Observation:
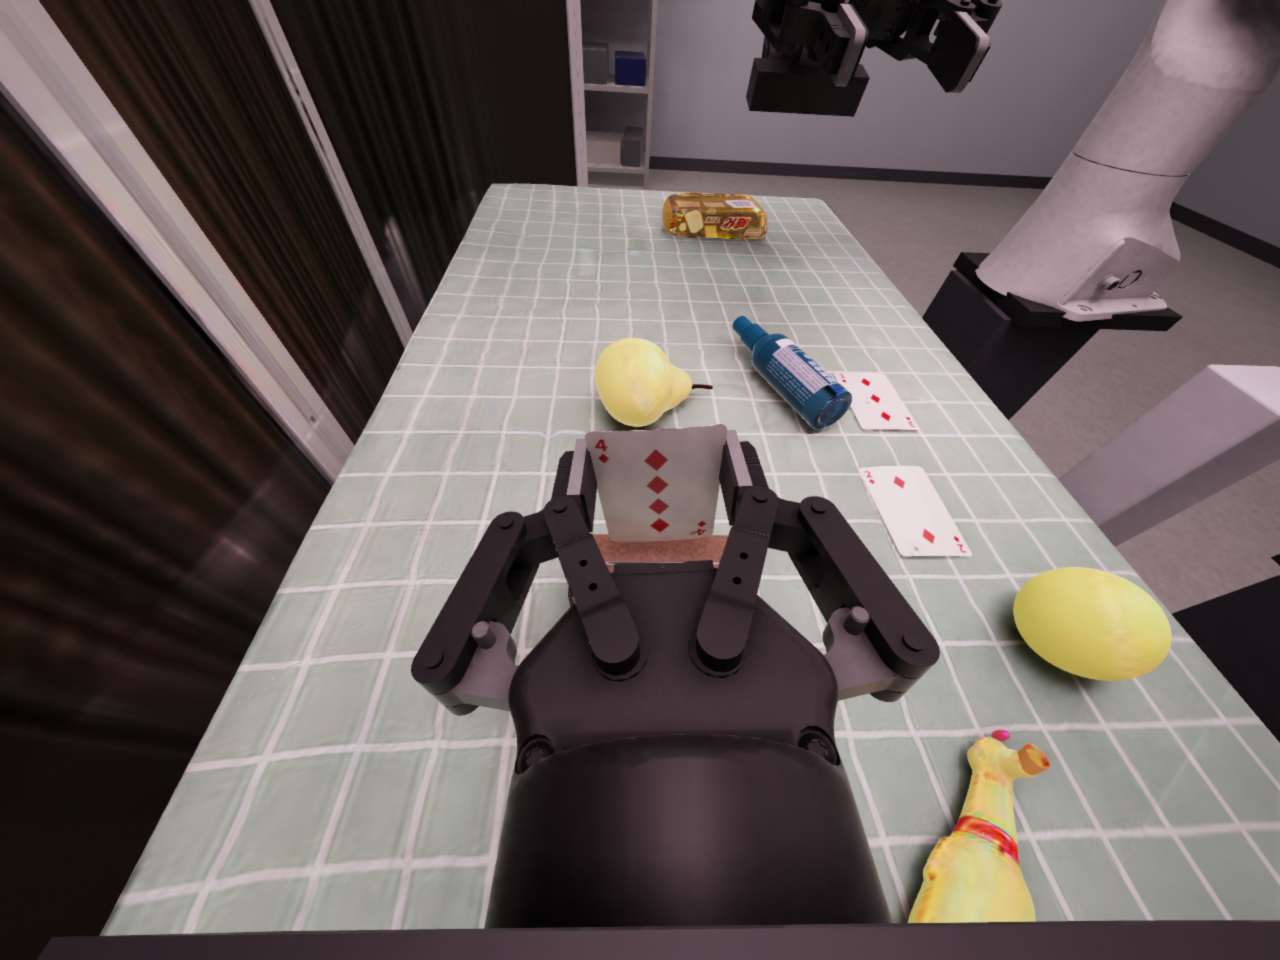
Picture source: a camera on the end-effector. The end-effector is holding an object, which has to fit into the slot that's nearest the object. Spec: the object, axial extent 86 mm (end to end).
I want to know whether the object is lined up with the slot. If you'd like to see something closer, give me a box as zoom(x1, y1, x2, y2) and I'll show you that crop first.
zoom(580, 390, 770, 580)
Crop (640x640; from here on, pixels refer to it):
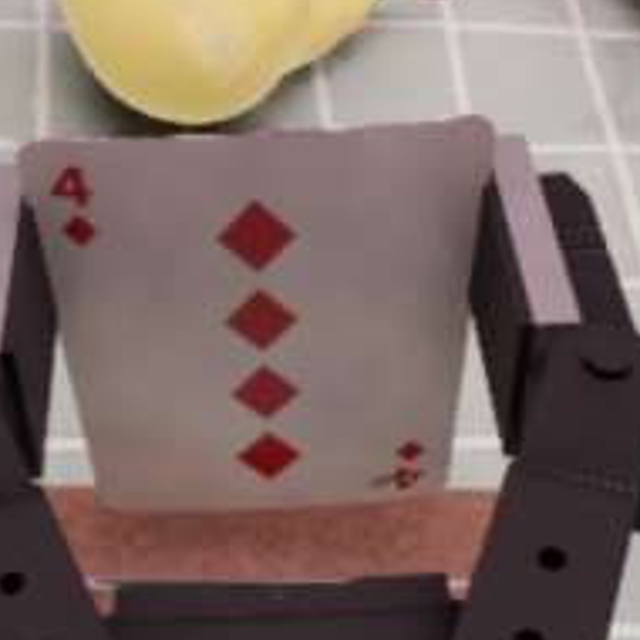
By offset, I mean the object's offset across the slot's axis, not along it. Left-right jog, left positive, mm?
-1.2 mm
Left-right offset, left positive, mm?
1.2 mm
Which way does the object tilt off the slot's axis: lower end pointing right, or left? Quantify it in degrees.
right, 6°
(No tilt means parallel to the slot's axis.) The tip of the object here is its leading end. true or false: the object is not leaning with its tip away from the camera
false
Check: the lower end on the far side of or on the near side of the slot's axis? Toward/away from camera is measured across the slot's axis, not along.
far side
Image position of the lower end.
(273, 504)
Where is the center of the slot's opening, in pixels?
(266, 589)
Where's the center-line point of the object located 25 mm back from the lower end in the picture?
(269, 421)
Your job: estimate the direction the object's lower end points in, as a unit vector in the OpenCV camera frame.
[0.07, 0.61, 0.79]
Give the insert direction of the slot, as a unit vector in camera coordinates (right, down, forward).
[-0.05, 0.63, 0.78]
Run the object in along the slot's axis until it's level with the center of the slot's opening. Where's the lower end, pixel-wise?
(265, 551)
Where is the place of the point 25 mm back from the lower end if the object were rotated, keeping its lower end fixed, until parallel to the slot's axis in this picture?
(288, 418)
